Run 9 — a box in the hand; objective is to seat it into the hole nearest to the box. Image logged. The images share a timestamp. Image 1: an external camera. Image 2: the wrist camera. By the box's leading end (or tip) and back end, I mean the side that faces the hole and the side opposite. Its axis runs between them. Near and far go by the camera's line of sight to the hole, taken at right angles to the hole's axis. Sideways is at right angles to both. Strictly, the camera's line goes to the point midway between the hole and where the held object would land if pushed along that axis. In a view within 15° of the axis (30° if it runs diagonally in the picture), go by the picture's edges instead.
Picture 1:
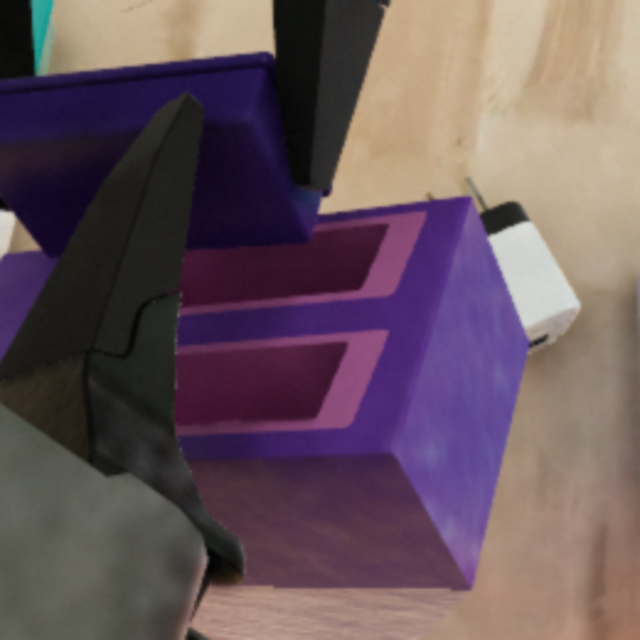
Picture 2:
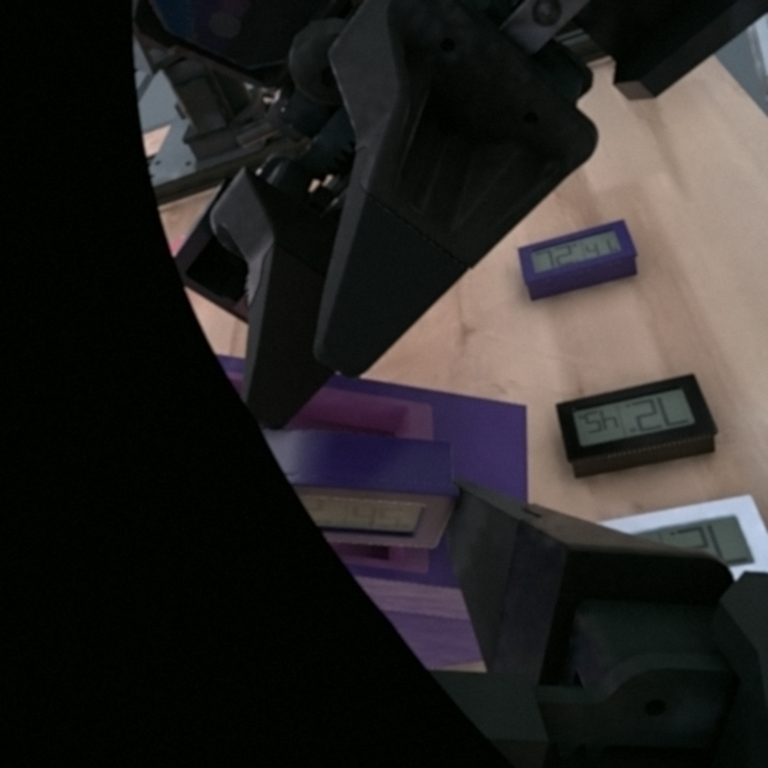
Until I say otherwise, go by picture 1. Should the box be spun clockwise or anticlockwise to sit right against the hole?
clockwise
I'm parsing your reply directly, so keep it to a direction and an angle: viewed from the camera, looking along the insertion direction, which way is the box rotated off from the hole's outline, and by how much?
counterclockwise 2°
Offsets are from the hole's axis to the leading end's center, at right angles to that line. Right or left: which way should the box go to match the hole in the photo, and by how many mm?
Right, 4 mm
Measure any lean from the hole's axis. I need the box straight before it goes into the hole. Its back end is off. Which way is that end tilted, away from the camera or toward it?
Toward the camera.
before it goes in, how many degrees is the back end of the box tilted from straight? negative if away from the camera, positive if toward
+9°
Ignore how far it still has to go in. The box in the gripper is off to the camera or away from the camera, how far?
Away from the camera, 5 mm.
